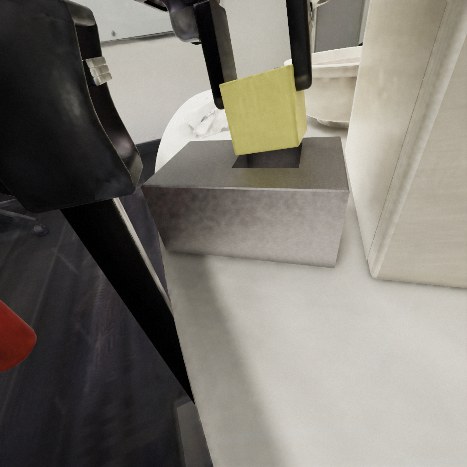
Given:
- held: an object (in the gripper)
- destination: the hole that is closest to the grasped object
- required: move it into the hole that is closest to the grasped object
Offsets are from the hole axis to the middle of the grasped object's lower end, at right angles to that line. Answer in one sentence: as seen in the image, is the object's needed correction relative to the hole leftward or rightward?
Its needed correction is leftward.
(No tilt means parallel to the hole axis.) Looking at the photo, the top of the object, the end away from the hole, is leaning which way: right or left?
left
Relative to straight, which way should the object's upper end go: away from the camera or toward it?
Its upper end should go toward the camera.
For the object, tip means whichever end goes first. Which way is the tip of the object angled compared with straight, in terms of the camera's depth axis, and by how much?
Toward the camera, 7°
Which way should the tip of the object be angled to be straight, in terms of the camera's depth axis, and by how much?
Away from the camera, 7°
